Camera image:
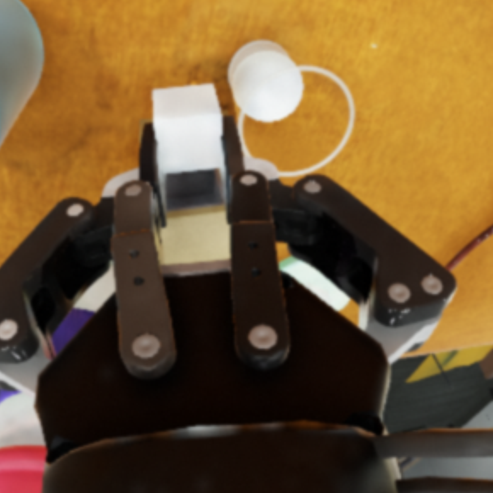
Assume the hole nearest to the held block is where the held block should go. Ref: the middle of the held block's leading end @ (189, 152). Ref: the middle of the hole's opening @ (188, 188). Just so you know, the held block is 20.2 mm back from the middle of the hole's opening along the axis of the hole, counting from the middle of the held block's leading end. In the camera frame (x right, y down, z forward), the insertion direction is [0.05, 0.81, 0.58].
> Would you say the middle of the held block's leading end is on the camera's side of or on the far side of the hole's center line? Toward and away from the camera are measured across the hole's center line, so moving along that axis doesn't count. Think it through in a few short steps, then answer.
Leading end at (189, 152), hole at (188, 188)
Gap along the axis ≈ 20.2 mm
Pushed straight in, it lands at (193, 192)
Its miss has a component of 5.0 px towards the camera
Scale that way ≈ 1.37 px/mm
Offset = 5.0 / 1.37 = 3.6 mm
=> camera's side
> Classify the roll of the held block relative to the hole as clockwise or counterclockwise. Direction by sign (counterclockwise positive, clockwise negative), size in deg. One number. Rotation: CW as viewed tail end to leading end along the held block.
-1
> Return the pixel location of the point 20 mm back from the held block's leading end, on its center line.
(185, 110)
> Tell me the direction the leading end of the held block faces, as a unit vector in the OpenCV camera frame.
[0.04, 0.77, 0.64]
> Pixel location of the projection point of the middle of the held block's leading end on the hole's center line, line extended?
(185, 148)
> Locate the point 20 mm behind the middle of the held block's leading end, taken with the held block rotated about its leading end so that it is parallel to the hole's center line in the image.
(185, 108)
